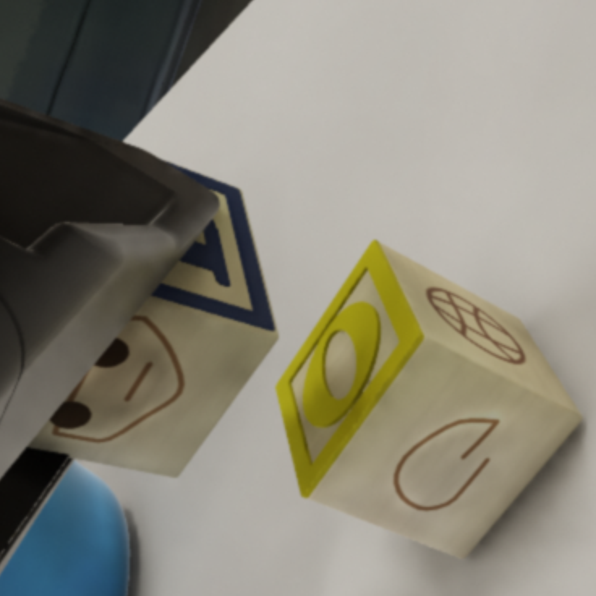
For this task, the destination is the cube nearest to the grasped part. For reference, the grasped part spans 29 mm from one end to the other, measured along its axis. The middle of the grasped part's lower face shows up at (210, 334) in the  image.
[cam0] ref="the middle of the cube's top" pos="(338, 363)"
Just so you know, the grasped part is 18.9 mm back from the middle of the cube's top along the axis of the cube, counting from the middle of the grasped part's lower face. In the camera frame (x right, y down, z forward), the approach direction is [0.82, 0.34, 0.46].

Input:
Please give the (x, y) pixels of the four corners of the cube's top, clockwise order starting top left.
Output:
(374, 236), (420, 334), (300, 499), (273, 386)
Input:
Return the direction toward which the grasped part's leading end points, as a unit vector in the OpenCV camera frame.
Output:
[0.81, 0.18, 0.55]
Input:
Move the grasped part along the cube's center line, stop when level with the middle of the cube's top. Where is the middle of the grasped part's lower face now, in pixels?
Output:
(326, 387)
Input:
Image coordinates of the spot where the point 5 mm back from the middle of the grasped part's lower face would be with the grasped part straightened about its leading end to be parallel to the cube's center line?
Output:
(177, 319)
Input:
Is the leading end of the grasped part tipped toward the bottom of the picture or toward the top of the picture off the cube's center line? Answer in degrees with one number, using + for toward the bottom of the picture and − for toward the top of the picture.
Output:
-8
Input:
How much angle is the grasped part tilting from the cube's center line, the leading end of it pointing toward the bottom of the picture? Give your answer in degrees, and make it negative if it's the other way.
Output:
-8
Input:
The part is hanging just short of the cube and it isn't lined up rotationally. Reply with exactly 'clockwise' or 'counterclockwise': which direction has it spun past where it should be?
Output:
clockwise
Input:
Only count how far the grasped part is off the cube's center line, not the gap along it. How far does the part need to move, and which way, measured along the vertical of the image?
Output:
3.8 mm toward the top
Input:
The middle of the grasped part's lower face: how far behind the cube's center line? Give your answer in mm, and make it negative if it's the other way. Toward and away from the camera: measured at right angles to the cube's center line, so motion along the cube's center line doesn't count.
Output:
0.3
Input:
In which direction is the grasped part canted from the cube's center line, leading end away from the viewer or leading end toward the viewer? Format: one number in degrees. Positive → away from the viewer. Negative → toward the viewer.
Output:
7
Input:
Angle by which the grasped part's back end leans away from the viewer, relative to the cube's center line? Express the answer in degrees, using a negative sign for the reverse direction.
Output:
-7
